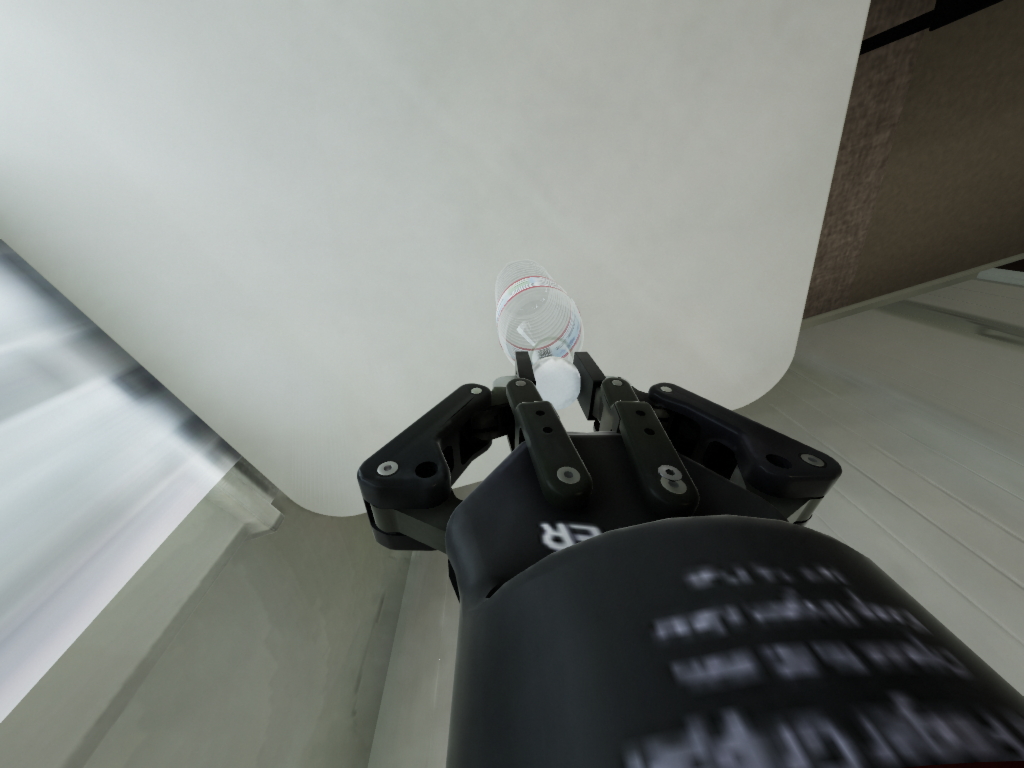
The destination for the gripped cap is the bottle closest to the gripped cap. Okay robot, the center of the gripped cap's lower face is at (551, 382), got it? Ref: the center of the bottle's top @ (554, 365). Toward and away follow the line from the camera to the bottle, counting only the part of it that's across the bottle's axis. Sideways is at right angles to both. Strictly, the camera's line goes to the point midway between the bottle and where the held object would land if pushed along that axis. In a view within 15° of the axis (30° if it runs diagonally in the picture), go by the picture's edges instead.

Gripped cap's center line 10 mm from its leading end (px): (555, 383)
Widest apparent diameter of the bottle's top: 38 px
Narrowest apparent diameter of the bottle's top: 32 px
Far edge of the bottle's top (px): (559, 380)
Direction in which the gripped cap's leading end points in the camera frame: [-0.06, -0.08, 0.99]
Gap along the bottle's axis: 17.0 mm
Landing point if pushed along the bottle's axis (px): (546, 367)
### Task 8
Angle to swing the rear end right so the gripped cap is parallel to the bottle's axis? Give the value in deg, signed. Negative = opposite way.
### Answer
-9.5
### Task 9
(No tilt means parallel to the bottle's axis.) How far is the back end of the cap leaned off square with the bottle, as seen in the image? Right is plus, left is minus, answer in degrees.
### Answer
9.5°
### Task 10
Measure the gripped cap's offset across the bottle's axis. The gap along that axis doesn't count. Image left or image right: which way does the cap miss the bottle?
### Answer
Image left
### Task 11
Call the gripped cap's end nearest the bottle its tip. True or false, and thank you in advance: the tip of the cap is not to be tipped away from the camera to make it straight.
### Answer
True
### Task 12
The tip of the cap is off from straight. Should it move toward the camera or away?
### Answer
toward
